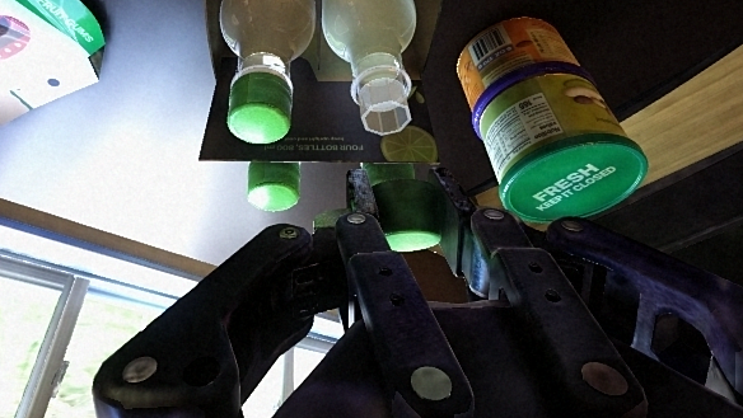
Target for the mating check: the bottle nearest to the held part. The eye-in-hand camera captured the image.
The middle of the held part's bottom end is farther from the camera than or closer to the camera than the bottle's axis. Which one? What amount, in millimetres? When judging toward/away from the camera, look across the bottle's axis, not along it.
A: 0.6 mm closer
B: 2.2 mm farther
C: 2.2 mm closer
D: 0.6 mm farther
B

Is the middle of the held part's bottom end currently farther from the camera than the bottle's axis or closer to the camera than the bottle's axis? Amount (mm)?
Farther, 2.2 mm

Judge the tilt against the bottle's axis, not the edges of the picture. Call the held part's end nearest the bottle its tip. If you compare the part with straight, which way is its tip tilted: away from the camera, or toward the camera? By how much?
Toward the camera, 11.9 degrees

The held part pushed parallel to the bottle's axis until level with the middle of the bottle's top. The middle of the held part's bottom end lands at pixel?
(387, 122)

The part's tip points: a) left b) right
b

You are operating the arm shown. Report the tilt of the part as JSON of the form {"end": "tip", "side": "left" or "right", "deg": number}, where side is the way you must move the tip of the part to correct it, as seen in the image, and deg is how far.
{"end": "tip", "side": "left", "deg": 3.2}

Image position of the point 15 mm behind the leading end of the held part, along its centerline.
(404, 235)

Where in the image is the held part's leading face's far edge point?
(402, 205)

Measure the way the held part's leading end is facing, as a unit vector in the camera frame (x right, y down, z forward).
[-0.03, -0.83, 0.55]

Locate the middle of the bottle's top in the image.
(386, 118)

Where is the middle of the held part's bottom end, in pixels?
(399, 193)

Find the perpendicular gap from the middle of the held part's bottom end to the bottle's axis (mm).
2.2 mm
